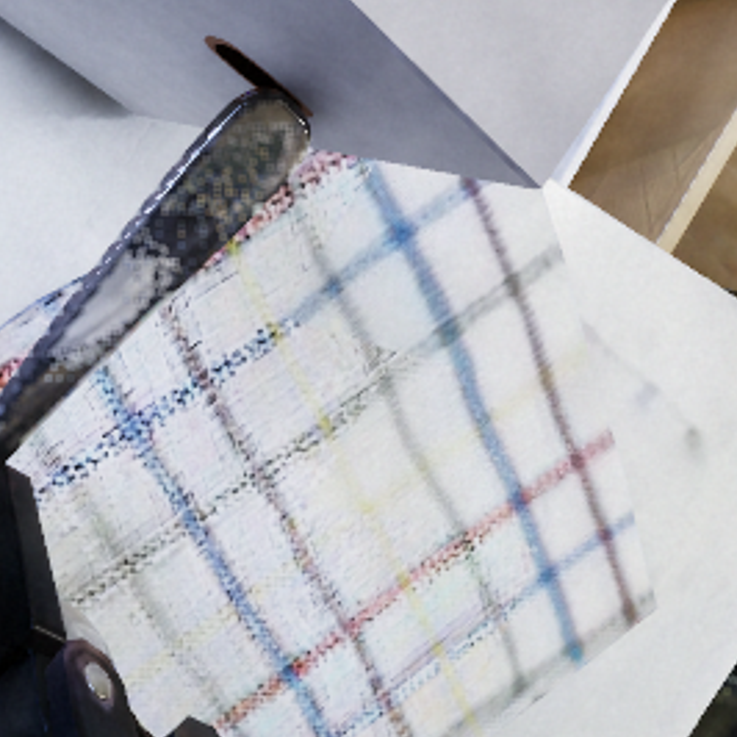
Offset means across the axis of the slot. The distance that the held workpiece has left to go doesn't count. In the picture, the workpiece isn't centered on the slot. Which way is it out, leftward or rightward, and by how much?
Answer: Rightward, 7.3 mm
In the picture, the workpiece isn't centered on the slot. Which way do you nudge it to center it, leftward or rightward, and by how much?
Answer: Leftward, 7.3 mm
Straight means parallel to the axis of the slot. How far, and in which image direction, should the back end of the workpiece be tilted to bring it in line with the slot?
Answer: 10° to the right
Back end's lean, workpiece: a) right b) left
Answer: b
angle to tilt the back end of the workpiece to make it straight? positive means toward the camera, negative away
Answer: +4°
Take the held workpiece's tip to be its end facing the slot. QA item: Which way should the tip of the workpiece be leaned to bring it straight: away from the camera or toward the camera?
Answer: The tip should be leaned 4° away from the camera.
